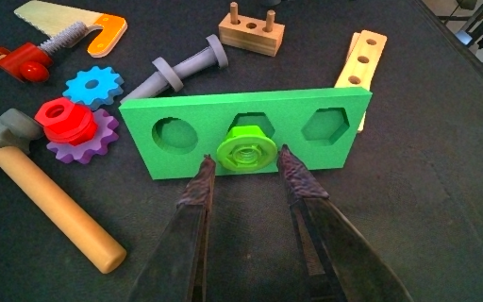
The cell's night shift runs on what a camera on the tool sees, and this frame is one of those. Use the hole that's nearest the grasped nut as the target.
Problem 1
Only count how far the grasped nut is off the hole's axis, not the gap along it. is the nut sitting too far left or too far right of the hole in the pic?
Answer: too far left

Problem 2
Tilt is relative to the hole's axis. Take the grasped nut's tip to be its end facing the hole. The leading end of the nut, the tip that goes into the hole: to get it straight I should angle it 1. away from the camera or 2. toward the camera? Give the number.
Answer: 1
